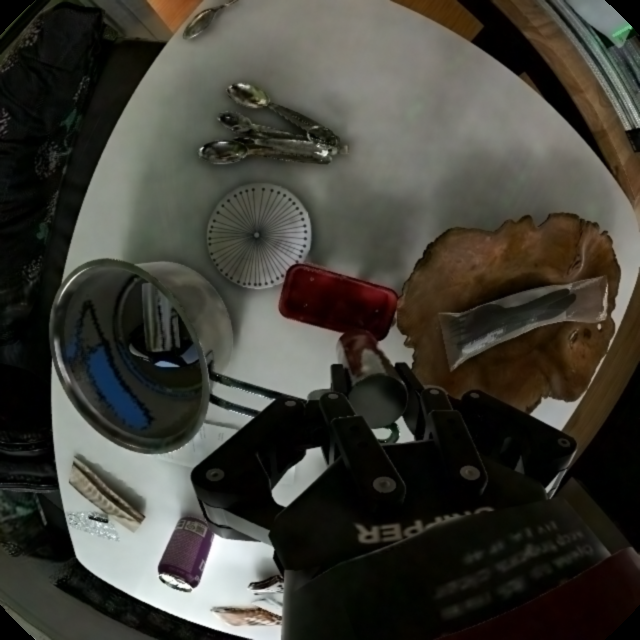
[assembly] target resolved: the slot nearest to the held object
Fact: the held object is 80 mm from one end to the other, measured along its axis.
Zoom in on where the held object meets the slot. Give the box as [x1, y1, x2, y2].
[210, 230, 420, 440]
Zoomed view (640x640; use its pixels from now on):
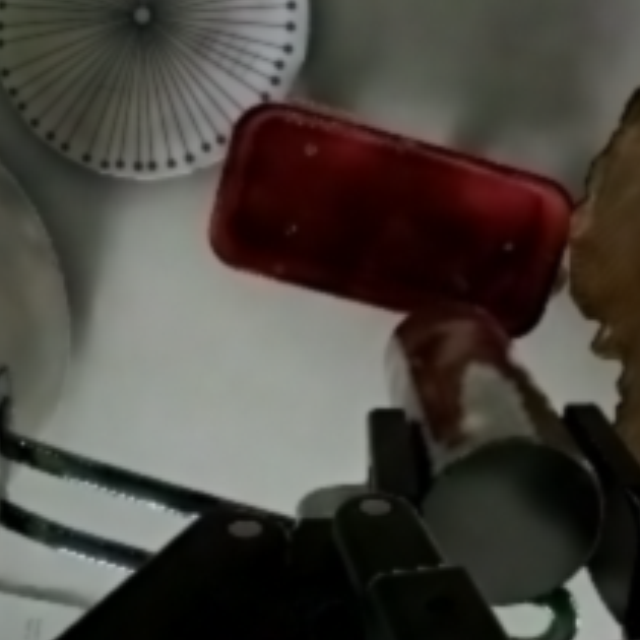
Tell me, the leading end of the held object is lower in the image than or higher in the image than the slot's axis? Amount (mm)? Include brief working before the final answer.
Leading end at [448, 363], slot at [393, 224]
Gap along the axis ≈ 36.9 mm
Pushed straight in, it lands at [432, 319]
Its miss has a component of 94.8 px toward the bottom of the picture
Scale that way ≈ 3.48 px/mm
Offset = 94.8 / 3.48 = 27.2 mm
Answer: lower, 27.2 mm
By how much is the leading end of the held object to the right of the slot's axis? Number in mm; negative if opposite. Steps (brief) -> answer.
Leading end at [448, 363], slot at [393, 224]
Gap along the axis ≈ 36.9 mm
Pushed straight in, it lands at [432, 319]
Its miss has a component of 41.1 px right
Scale that way ≈ 3.57 px/mm
Offset = 41.1 / 3.57 = 11.5 mm
Answer: +11.5
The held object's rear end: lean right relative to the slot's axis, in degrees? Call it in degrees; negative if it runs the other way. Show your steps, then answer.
Leading end at [448, 363]
50 mm back along its center line: [481, 449]
If it were straight, that would be at [478, 451]
The difference has a component of 2.3 px right
At about 5.12 px/mm, that's 2.3 / 5.12 = 0.4 mm
Its rear end leans asin(0.4 / 50) = 0° that way
Answer: 0
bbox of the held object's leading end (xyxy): [382, 300, 512, 424]
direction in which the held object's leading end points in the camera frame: [-0.01, -0.24, 0.97]
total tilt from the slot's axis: 1 deg
